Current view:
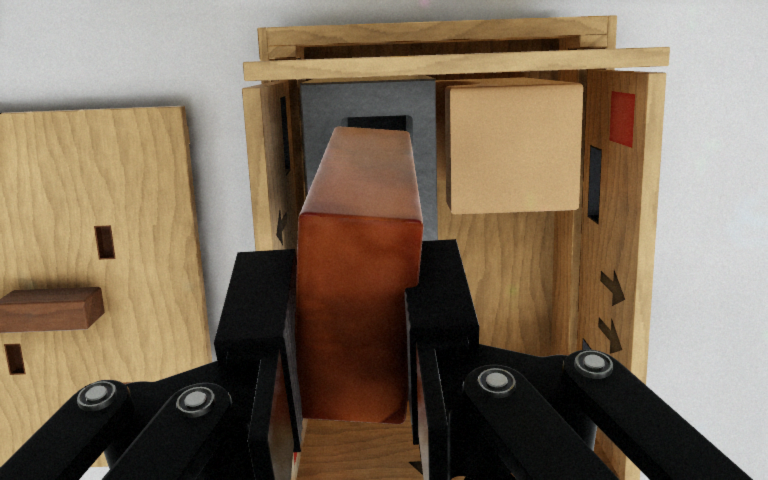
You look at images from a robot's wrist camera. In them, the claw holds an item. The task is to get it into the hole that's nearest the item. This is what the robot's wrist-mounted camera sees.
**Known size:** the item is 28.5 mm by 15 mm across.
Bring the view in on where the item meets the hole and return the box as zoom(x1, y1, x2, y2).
zoom(190, 20, 580, 410)
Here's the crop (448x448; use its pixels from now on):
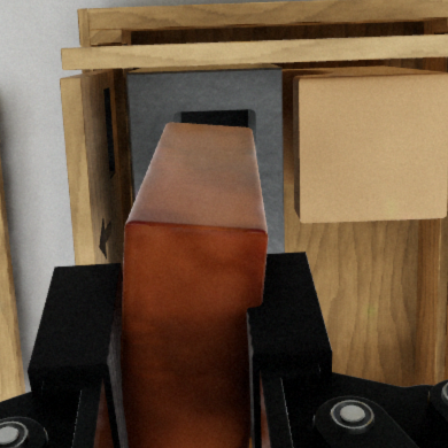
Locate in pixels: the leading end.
[204, 203]
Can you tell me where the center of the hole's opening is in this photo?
[217, 185]
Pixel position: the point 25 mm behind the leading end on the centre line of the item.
[199, 249]
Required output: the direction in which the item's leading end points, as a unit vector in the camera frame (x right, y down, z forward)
[0.01, -0.33, 0.94]
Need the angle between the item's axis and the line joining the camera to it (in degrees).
16
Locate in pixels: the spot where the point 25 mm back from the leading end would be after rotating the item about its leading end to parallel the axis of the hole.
[202, 236]
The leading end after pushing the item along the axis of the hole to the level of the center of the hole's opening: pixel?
[205, 186]
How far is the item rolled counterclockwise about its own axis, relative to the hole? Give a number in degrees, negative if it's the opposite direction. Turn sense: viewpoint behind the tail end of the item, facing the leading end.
-6
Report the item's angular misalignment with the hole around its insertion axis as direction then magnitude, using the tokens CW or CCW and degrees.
CW 6
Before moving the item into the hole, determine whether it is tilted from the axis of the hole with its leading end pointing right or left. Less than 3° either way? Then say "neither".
neither
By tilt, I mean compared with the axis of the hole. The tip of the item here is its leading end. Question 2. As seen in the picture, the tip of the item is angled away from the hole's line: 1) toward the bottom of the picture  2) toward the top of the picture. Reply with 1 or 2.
2
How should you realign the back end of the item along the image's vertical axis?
Tilt it up
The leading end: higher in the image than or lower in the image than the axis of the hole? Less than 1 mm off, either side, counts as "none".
none
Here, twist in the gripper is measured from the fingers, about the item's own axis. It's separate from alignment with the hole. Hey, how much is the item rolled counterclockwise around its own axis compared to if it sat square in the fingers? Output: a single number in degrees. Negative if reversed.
-7
